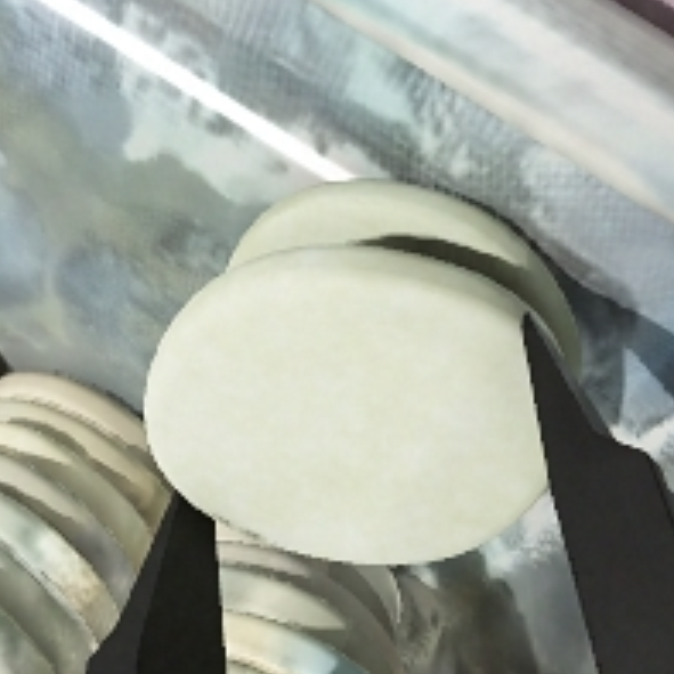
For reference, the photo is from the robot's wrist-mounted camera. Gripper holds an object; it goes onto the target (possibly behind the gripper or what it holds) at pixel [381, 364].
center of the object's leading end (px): [357, 405]
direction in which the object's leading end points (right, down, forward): [0.06, -0.55, 0.83]
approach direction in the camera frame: [0.33, -0.51, 0.79]
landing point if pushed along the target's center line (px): [382, 356]
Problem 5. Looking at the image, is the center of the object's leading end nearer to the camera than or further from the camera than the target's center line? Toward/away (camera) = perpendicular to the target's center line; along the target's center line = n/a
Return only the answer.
nearer
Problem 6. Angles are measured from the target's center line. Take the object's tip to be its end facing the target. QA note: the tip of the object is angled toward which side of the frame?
Left
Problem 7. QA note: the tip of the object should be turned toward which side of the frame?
Right
